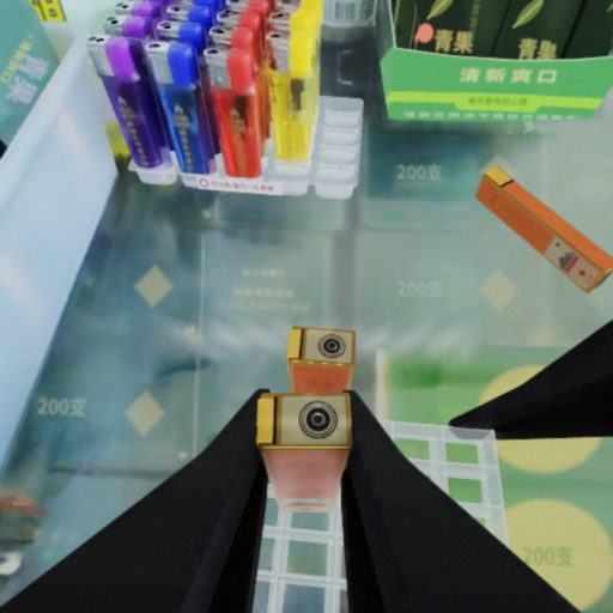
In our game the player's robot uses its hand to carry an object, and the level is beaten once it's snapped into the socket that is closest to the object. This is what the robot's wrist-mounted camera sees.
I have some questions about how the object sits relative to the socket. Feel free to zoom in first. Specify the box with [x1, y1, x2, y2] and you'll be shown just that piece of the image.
[190, 410, 360, 580]
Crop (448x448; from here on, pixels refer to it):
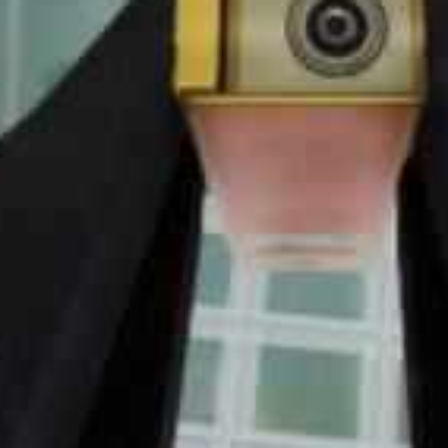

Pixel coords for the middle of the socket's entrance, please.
(318, 264)

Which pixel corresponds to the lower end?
(305, 224)

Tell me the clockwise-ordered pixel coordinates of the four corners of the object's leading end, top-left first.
(238, 178), (373, 177), (376, 271), (236, 272)

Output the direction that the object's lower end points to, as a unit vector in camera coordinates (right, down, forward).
[0.00, 0.51, 0.86]

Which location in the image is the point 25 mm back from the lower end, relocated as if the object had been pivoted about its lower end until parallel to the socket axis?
(307, 172)

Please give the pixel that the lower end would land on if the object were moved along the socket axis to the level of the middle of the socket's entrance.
(305, 244)

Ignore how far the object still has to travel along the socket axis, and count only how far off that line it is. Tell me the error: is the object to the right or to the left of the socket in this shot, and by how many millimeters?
To the left, 2 millimeters

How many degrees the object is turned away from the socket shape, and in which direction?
6° counterclockwise

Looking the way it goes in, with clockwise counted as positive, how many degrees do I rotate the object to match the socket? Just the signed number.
+6

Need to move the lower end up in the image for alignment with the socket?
no

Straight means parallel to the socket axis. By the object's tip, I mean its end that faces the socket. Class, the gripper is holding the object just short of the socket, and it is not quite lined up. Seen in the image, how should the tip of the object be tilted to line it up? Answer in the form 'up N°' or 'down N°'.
down 3°

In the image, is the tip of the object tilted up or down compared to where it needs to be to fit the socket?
up
